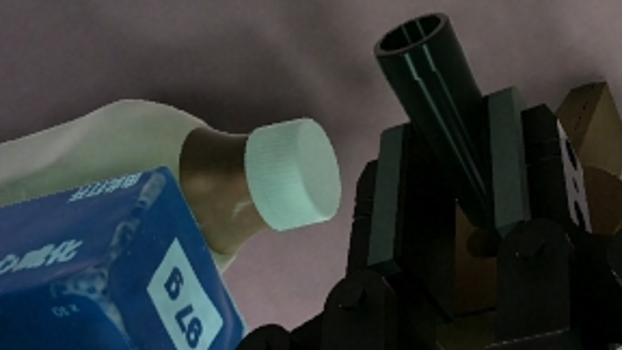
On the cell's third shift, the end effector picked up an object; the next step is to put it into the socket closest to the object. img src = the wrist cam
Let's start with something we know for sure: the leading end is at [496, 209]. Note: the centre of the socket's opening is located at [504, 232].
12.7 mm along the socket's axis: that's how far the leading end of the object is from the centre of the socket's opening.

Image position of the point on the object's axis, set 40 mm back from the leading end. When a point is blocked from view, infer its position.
[417, 48]

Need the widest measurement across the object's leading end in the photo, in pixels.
60 px

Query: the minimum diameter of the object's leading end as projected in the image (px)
31 px

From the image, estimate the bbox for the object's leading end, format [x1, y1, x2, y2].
[468, 191, 524, 229]

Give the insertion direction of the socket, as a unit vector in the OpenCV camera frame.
[0.38, 0.84, 0.39]

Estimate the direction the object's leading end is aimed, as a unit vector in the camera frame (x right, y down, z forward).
[0.39, 0.79, 0.48]

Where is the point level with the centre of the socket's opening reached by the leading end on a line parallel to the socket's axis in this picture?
[518, 257]

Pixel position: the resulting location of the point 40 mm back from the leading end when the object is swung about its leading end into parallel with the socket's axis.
[419, 40]

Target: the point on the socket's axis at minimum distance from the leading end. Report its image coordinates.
[484, 186]

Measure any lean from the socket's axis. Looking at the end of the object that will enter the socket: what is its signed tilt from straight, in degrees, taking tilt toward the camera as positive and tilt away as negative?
-6.0°

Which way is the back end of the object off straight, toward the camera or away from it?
Toward the camera, by 6.0°.

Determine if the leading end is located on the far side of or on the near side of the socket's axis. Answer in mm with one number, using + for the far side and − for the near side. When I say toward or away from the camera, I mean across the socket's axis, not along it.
-13.7

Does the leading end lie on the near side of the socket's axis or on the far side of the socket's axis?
Near side

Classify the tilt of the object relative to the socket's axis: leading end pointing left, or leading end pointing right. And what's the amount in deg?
Right, 1.4°
